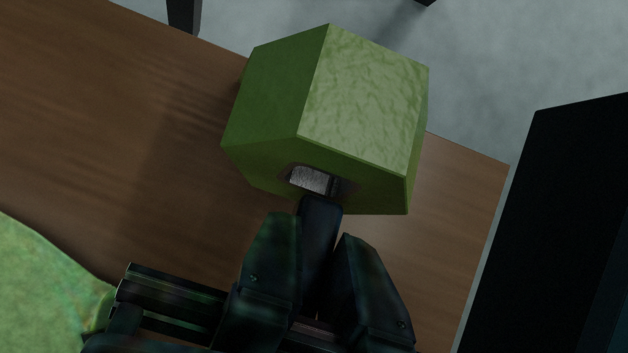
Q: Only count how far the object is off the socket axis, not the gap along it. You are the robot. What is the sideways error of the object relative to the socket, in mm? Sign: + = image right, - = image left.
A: +2.6 mm
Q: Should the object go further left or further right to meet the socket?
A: left
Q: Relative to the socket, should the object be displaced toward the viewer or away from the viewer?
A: Toward the viewer
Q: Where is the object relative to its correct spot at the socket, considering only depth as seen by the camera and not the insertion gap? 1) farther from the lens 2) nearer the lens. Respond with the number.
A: 1
